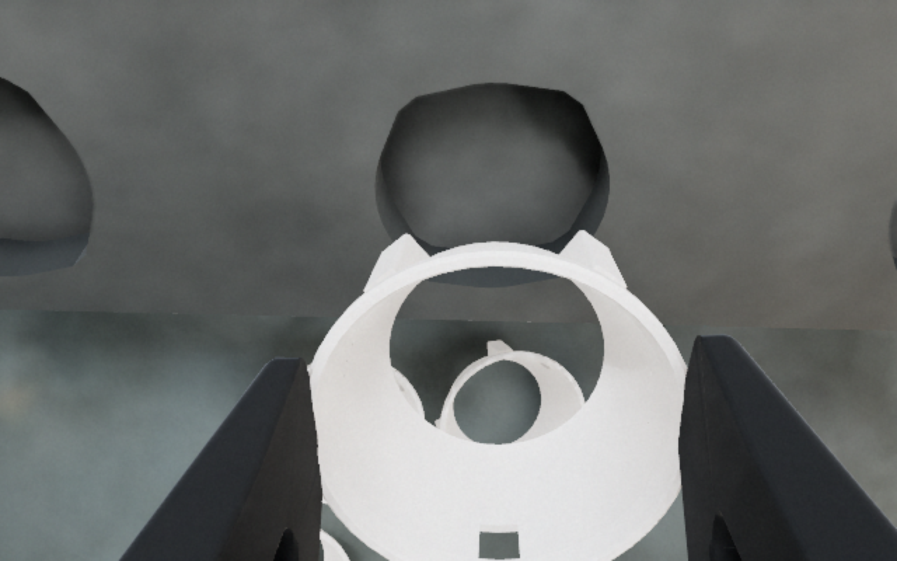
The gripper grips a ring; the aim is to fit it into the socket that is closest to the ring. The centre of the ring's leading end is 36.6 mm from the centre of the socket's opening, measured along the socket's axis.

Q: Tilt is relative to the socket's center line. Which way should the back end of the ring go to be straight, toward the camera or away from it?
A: Away from the camera, by 13°.
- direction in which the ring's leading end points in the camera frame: [0.05, -0.39, 0.92]
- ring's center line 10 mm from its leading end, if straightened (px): [498, 414]
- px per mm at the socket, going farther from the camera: 5.8
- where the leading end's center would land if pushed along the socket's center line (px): [489, 194]
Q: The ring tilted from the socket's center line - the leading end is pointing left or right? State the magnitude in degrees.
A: 1 degree right
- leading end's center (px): [496, 353]
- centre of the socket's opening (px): [491, 193]
